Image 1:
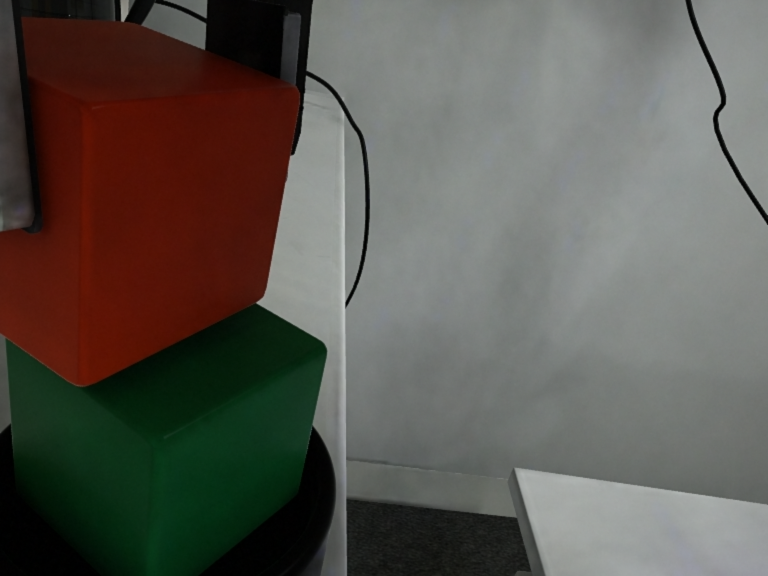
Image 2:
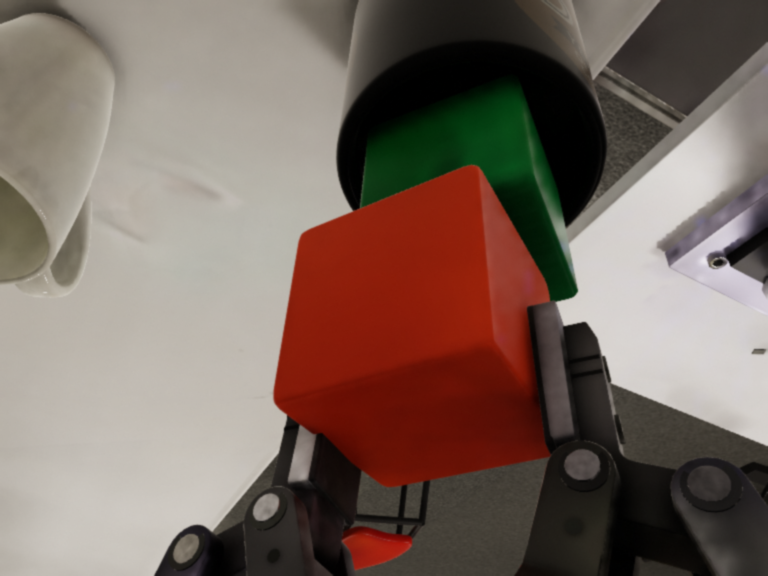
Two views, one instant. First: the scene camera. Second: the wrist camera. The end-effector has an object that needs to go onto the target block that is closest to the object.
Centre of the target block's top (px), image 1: [177, 332]
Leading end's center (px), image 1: [106, 289]
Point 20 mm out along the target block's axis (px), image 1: [183, 252]
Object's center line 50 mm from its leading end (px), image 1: [113, 52]
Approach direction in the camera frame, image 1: [-0.21, 0.87, 0.45]
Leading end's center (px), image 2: [427, 258]
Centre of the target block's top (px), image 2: [472, 267]
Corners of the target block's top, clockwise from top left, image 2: [354, 233], [534, 175], [580, 298], [425, 336]
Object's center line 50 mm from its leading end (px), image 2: [428, 428]
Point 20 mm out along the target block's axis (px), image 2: [475, 322]
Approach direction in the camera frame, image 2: [0.05, -0.74, 0.67]
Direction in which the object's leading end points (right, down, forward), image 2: [0.04, -0.77, 0.64]
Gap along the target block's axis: 6.8 mm
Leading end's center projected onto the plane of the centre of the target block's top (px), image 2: [427, 240]
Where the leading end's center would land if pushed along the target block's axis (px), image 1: [105, 315]

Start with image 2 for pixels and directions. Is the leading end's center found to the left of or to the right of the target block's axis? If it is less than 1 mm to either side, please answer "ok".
Left

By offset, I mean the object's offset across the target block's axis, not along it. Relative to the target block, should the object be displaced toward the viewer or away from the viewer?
Away from the viewer

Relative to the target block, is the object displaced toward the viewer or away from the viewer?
Toward the viewer

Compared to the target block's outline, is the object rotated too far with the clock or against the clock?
against

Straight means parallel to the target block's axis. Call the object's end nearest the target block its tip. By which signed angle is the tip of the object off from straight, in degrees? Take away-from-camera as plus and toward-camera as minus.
-2°

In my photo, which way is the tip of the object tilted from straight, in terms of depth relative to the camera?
Toward the camera

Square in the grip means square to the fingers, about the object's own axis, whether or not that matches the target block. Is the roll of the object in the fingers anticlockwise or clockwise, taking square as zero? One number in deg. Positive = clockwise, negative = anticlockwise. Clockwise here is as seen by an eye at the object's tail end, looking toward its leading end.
-7

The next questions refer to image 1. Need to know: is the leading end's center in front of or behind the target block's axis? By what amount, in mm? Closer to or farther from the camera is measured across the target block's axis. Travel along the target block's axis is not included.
Behind, 6.6 mm
